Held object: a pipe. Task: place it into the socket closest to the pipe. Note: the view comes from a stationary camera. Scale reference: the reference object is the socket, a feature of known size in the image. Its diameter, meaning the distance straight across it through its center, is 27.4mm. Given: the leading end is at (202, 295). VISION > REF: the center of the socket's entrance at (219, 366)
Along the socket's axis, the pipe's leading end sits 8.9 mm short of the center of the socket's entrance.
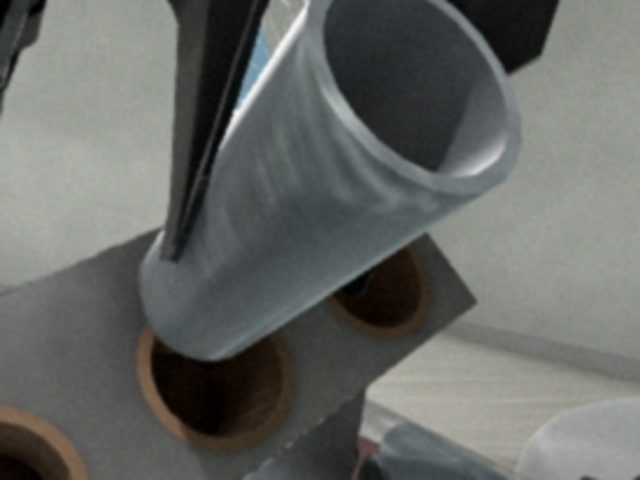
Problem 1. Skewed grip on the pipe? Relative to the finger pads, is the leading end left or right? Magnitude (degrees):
0 deg

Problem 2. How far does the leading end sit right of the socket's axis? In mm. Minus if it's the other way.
-7

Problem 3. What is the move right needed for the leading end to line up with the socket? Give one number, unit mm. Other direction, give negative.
7

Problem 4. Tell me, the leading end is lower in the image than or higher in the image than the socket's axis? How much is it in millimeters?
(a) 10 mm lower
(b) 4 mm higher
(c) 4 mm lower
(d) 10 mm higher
d

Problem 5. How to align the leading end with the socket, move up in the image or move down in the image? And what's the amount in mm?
down, 10 mm

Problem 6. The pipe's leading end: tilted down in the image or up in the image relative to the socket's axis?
up

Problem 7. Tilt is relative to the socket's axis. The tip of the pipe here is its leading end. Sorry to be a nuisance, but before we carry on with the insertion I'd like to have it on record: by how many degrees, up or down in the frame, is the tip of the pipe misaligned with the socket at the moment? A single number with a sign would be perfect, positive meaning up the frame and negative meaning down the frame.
+3°

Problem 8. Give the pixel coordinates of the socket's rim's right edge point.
(282, 373)

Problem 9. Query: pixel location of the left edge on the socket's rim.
(149, 358)

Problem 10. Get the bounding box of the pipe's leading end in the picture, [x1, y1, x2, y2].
[136, 233, 263, 361]

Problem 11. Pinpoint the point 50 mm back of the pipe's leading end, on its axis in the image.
(396, 100)

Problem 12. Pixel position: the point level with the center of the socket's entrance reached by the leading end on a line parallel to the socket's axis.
(186, 314)

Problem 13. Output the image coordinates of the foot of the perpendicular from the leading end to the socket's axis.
(238, 351)
